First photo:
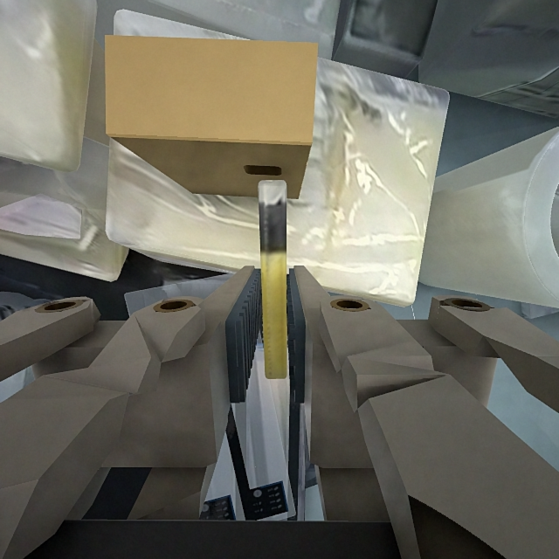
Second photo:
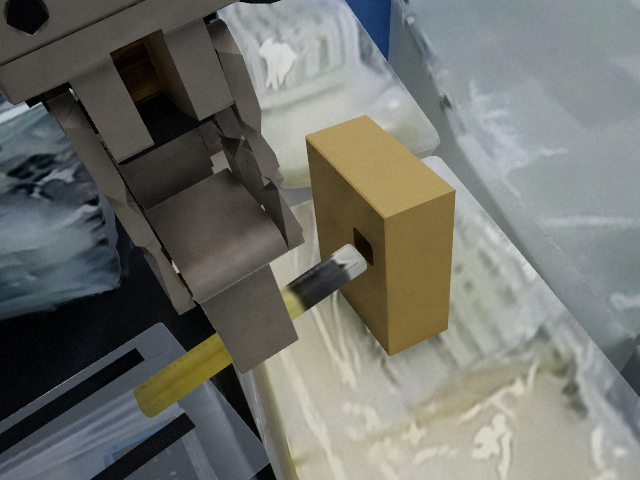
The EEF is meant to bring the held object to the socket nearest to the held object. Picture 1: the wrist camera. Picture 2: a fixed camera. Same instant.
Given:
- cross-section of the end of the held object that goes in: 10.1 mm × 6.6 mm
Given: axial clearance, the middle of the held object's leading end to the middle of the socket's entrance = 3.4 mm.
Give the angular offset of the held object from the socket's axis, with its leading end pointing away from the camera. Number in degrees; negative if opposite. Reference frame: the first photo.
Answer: -13

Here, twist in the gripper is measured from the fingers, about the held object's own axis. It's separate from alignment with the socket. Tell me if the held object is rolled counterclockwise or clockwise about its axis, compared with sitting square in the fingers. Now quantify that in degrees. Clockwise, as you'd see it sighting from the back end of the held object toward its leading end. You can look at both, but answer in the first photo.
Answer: 0°

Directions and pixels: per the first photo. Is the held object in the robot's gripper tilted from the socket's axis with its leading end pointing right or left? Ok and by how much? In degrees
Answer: left, 4°

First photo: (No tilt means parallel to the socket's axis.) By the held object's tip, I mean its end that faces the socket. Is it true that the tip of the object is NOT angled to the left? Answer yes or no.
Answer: no

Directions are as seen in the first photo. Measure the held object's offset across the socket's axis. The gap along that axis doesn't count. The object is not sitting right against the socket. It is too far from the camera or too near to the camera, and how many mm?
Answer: Too near to the camera, by 0.9 mm.

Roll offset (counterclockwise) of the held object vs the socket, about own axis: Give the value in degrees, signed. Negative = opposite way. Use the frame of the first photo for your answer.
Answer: -1

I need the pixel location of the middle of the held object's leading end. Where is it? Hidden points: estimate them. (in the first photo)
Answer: (272, 180)

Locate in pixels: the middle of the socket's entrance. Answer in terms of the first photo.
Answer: (263, 170)

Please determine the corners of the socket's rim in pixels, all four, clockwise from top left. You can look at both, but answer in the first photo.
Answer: (242, 164), (281, 166), (281, 175), (246, 174)

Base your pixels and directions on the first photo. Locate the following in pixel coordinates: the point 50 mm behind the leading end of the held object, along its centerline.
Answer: (274, 309)

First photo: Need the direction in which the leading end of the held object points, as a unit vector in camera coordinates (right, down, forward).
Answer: [-0.01, -0.95, -0.32]

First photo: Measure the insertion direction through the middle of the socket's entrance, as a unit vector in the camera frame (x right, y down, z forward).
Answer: [0.05, -0.99, -0.09]

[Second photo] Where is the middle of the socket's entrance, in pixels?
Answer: (363, 246)

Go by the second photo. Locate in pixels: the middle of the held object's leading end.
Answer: (359, 254)

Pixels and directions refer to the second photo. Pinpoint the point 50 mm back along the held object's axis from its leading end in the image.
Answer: (231, 342)

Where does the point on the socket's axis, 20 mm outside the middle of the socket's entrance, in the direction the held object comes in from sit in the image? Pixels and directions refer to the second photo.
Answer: (309, 268)

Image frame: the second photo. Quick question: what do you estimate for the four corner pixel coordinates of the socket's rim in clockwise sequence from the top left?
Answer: (352, 224), (372, 246), (373, 268), (354, 246)

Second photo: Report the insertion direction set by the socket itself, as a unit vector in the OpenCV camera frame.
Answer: [0.89, -0.36, 0.28]

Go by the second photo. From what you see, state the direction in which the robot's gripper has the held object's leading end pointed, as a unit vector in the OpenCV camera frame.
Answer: [0.82, -0.55, 0.16]

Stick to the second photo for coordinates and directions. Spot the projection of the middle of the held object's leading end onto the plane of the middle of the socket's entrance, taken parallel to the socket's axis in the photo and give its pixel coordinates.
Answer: (368, 251)

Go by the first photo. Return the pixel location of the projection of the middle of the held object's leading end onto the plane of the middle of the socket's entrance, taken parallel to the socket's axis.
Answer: (272, 170)

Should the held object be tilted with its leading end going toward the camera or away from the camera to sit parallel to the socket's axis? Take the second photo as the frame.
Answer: away

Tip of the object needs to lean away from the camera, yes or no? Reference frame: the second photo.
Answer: Yes

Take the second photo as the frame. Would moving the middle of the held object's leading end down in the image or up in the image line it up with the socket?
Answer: up

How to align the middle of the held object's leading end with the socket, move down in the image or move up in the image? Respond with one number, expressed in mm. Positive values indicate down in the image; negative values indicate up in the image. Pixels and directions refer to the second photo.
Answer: -2.0
